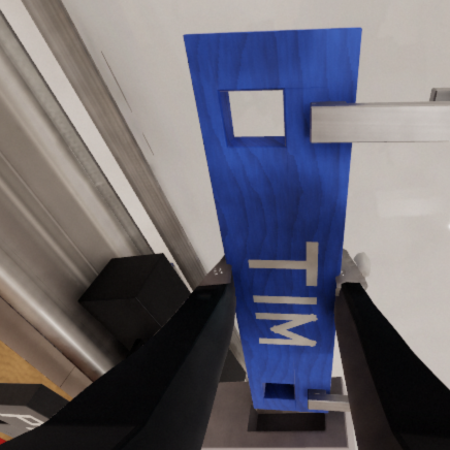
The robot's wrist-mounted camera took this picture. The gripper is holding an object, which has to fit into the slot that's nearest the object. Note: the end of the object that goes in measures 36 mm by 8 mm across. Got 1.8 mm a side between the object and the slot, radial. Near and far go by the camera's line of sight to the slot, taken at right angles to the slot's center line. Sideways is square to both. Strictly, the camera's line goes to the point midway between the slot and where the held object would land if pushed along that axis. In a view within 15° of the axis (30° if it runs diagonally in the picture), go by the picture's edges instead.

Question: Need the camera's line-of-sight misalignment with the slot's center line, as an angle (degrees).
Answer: 23.3°
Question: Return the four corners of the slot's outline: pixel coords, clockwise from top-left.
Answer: (250, 404), (324, 401), (325, 430), (246, 431)
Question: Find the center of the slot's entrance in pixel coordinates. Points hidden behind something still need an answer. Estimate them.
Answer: (285, 416)
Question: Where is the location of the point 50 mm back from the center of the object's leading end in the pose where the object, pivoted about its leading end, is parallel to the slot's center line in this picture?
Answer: (261, 347)
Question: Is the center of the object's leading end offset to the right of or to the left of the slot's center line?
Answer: right
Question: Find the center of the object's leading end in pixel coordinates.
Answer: (291, 401)
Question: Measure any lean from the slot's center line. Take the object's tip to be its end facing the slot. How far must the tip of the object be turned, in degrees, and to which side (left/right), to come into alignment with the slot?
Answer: 11.5 degrees, right
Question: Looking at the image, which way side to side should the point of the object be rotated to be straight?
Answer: Right
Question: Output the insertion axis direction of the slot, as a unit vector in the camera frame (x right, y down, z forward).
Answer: [0.25, 0.82, 0.51]
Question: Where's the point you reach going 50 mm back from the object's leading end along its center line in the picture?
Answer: (288, 341)
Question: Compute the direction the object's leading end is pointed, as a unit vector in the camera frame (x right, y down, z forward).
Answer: [0.04, 0.87, 0.49]
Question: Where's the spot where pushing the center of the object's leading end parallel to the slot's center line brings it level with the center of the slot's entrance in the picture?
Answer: (295, 409)
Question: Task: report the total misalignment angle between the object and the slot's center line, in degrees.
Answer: 12.7°
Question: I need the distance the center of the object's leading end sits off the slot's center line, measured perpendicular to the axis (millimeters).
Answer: 6 mm
